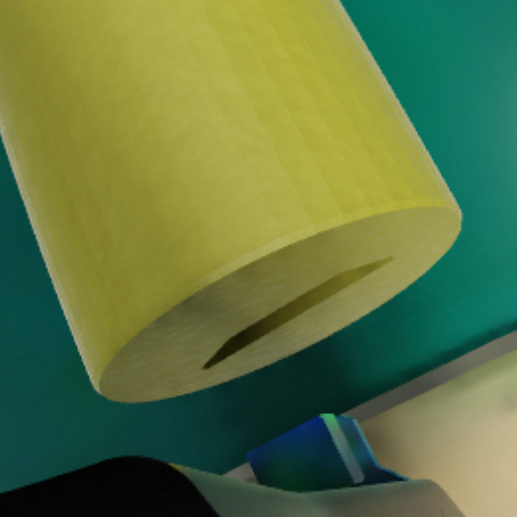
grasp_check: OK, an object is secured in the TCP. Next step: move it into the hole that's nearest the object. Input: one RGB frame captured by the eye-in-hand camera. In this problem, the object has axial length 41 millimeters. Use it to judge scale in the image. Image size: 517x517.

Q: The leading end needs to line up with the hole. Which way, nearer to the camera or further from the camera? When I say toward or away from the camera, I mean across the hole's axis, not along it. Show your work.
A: Leading end at (290, 432), hole at (284, 314)
Gap along the axis ≈ 9.3 mm
Pushed straight in, it lands at (250, 348)
Its miss has a component of 15.8 px further from the camera
Scale that way ≈ 2.41 px/mm
Offset = 15.8 / 2.41 = 6.6 mm
=> Nearer

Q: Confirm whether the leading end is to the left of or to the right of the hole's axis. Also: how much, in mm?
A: Left, 4.4 mm

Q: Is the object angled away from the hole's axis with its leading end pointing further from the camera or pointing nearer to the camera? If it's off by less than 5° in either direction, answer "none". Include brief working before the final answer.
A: If it were straight, the object would be seen about 84° from end-on
It's seen about 85° from end-on
Its back end leans 85 - 84 = 1° further from the camera, so its leading end points nearer to the camera
=> none
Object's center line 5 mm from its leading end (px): (312, 478)
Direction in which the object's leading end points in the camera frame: [-0.44, -0.87, 0.22]
